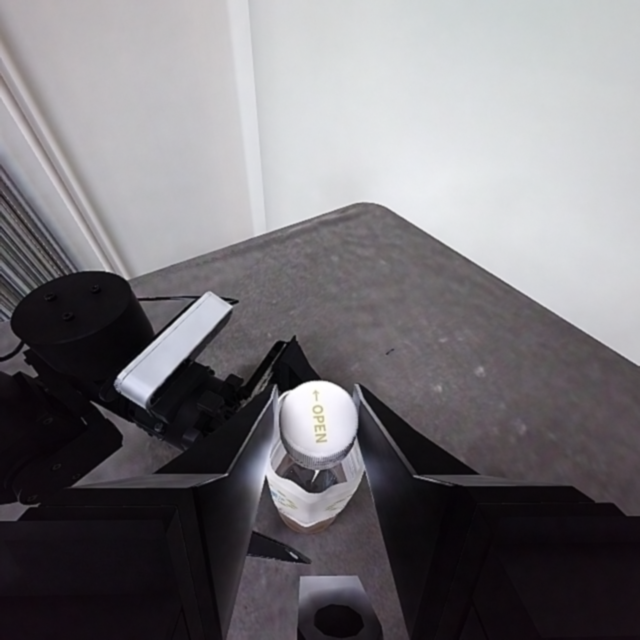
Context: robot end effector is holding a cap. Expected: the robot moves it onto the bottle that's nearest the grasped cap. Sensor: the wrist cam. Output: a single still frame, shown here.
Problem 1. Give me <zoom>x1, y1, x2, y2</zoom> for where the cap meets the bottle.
<zoom>210, 320, 420, 530</zoom>
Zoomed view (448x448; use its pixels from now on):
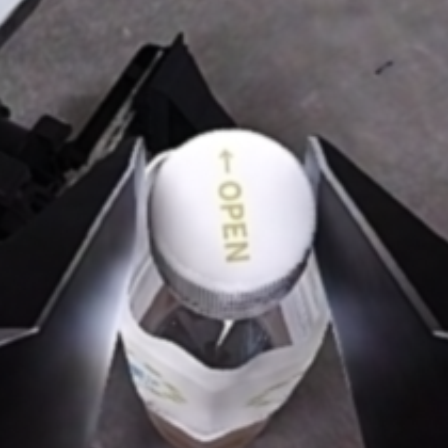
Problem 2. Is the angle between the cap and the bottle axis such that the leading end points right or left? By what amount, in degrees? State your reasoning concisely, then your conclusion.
Leading end at (230, 235)
10 mm back along its center line: (232, 214)
If it were straight, that would be at (232, 215)
The difference has a component of 0.5 px left
At about 5.59 px/mm, that's 0.5 / 5.59 = 0.1 mm
Its top leans asin(0.1 / 10) = 1° that way, so its leading end points right
Final answer: Right, 1°
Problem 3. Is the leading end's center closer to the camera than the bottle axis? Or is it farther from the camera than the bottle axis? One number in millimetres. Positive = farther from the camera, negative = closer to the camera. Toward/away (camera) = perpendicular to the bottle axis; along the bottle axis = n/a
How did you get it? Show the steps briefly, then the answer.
Leading end at (230, 235), bottle at (236, 180)
Gap along the axis ≈ 2.5 mm
Pushed straight on, it lands at (229, 240)
Its miss has a component of 60.7 px closer to the camera
Scale that way ≈ 4.86 px/mm
Offset = 60.7 / 4.86 = 12.5 mm
Final answer: -12.5
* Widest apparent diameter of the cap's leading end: 158 px
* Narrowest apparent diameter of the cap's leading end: 156 px
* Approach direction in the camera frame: [-0.05, 0.65, 0.76]
